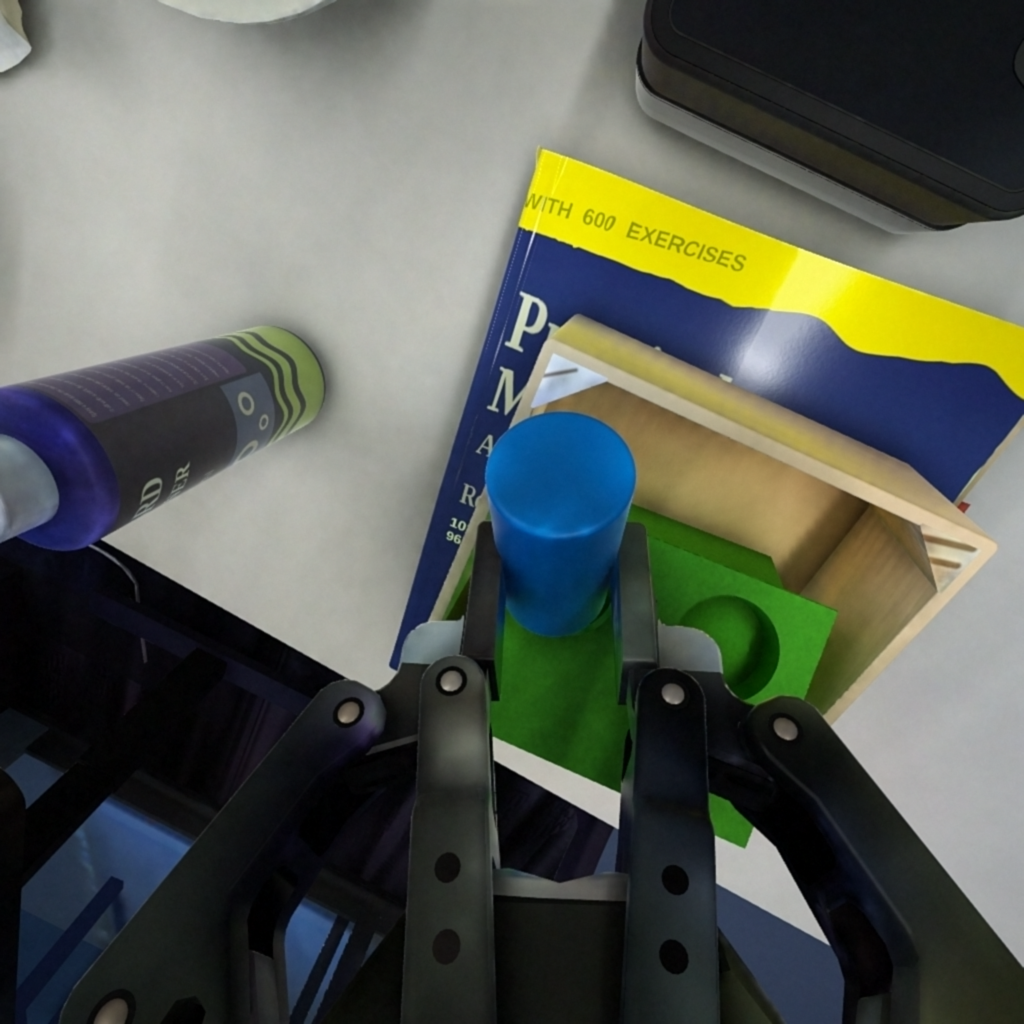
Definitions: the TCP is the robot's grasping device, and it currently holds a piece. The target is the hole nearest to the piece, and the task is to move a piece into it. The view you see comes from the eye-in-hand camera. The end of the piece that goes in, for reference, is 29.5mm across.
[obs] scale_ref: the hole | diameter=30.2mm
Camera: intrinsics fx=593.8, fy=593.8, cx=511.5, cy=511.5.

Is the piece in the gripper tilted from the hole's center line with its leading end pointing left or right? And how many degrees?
1.3 degrees left
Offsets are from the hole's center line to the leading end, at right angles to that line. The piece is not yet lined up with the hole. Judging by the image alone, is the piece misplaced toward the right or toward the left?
Toward the left
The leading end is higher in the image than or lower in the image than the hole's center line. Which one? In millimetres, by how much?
0.5 mm lower
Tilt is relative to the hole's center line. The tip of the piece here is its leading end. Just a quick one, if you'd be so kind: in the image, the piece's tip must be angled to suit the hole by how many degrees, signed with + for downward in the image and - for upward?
-26.3°
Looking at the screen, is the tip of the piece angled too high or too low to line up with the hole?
Too low
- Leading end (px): [554, 586]
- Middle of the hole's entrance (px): [568, 583]
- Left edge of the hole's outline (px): [516, 583]
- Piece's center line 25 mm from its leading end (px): [555, 547]
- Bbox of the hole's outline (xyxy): [517, 531, 620, 636]
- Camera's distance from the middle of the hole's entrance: 17.4 cm
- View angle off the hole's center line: 3.7 degrees
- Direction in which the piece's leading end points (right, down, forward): [0.05, 0.49, 0.87]
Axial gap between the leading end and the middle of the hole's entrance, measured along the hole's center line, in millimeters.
Unclear from nearly end-on: probably 0 to 14 mm. A side view would help.
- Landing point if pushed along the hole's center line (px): [554, 585]
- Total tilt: 26.3 degrees
